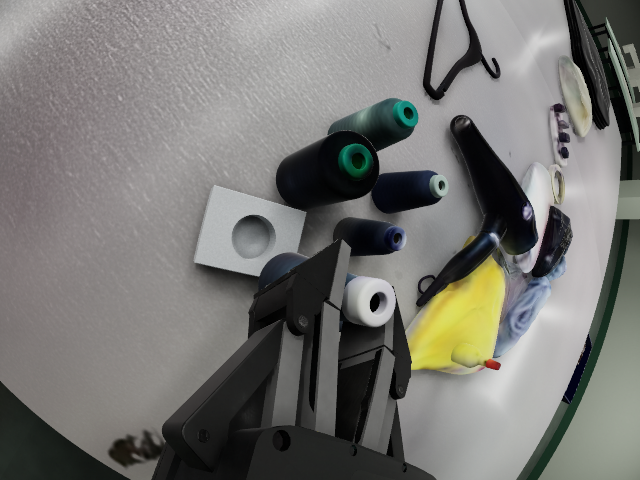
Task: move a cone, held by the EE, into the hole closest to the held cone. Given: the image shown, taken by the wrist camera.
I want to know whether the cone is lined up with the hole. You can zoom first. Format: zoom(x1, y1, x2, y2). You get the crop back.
zoom(200, 120, 460, 380)
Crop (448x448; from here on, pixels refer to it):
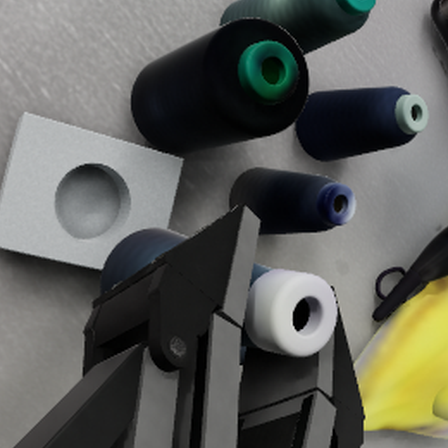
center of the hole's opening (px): [93, 202]
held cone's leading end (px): [152, 284]
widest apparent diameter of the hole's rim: 80 px
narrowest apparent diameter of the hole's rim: 76 px
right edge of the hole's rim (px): [130, 202]
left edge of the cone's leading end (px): [98, 288]
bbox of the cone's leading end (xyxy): [98, 228, 201, 339]
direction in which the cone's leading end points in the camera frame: [-0.48, 0.04, 0.87]
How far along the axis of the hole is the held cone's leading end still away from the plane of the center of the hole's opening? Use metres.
Unclear from nearly end-on: roughly 0.0850 to 0.1160 m. A side view would help.
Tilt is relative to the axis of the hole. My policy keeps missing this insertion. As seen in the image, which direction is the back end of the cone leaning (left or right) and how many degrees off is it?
Right, 3 degrees
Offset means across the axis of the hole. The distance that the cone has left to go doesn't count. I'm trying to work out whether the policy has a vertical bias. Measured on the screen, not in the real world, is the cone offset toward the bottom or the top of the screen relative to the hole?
Bottom
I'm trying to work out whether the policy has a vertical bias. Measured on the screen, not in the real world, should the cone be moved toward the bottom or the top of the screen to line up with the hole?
Top
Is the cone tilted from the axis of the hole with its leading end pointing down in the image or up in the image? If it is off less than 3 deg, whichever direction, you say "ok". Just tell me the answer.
down
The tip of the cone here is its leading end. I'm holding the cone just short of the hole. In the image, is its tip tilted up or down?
Down
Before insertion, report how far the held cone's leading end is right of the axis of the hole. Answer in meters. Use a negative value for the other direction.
-0.0032
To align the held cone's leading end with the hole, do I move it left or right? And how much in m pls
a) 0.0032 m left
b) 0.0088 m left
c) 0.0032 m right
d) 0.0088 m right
c
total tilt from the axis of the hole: 5 deg
